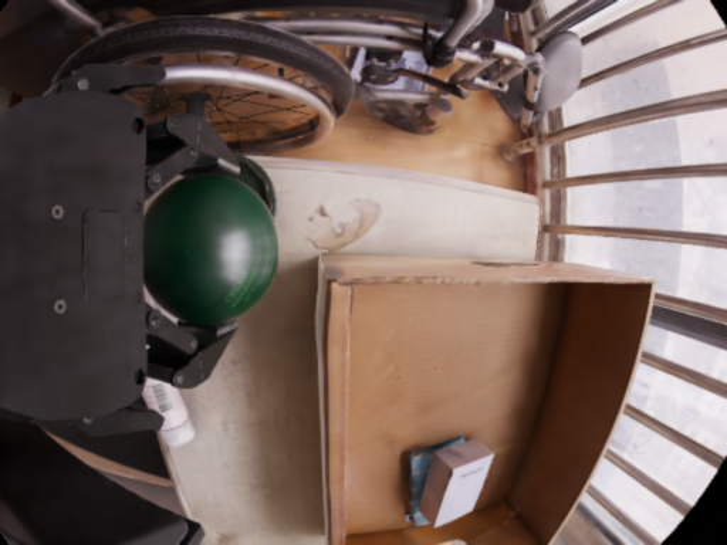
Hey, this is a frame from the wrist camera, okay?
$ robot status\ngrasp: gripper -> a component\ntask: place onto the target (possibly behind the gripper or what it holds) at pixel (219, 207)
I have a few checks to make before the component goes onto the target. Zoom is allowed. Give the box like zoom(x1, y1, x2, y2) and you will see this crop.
zoom(60, 110, 380, 430)
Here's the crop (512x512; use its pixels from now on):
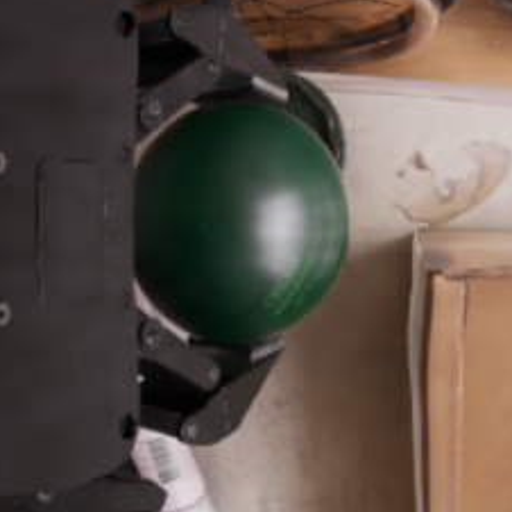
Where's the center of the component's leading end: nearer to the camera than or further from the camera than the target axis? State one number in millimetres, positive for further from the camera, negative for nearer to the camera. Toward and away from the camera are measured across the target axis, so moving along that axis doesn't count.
-7.2
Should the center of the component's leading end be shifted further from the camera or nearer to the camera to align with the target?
Further
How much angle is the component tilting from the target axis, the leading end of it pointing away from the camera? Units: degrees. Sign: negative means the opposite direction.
2
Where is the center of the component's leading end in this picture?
(233, 222)
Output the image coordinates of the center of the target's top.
(254, 155)
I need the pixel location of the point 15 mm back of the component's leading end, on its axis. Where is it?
(219, 224)
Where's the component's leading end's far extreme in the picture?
(131, 223)
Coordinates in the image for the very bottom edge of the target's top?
(253, 241)
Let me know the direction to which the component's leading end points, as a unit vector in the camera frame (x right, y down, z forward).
[-0.22, -0.10, 0.97]
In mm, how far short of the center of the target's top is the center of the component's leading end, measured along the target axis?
Unclear from this far: probably 40 to 62 mm. A closer look would settle it.
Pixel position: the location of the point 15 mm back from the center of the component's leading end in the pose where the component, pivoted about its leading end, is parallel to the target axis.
(217, 226)
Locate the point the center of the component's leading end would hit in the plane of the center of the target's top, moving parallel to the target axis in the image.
(270, 213)
